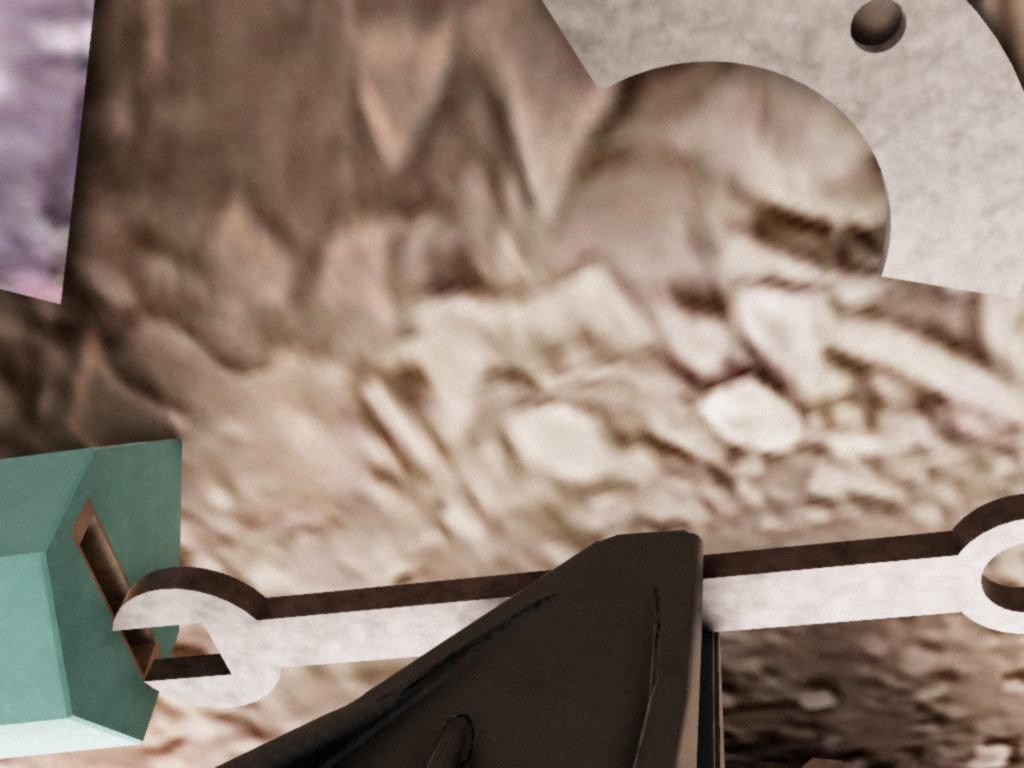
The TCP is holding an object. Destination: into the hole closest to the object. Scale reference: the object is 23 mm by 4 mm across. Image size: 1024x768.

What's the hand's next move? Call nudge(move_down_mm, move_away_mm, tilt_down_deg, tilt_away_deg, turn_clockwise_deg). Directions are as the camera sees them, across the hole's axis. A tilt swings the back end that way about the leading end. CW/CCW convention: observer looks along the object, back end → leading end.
nudge(-6.8, 2.5, -1, 8, 0)

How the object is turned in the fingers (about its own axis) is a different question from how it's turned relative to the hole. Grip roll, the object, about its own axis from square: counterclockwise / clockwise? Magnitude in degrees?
clockwise, 1°
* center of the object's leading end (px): [134, 645]
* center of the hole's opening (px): [119, 596]
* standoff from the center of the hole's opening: 0.28 cm
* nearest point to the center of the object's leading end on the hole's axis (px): [138, 594]
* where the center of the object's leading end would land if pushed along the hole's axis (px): [114, 647]
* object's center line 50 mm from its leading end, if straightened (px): [495, 605]
